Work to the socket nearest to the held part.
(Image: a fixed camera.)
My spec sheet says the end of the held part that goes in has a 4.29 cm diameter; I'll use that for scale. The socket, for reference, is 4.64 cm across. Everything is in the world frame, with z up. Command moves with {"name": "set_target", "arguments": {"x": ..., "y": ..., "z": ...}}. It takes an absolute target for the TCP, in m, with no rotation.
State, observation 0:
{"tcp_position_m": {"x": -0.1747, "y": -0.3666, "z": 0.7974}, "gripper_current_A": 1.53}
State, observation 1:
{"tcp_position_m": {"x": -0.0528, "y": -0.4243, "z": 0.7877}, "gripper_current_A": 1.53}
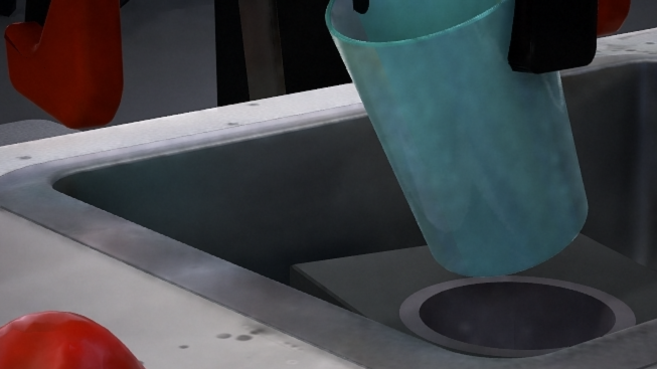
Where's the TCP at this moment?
{"x": -0.0528, "y": -0.4243, "z": 0.7877}
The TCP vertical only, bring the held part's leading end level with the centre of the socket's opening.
{"name": "set_target", "arguments": {"x": -0.0528, "y": -0.4243, "z": 0.7689}}
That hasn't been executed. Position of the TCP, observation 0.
{"x": -0.1747, "y": -0.3666, "z": 0.7974}
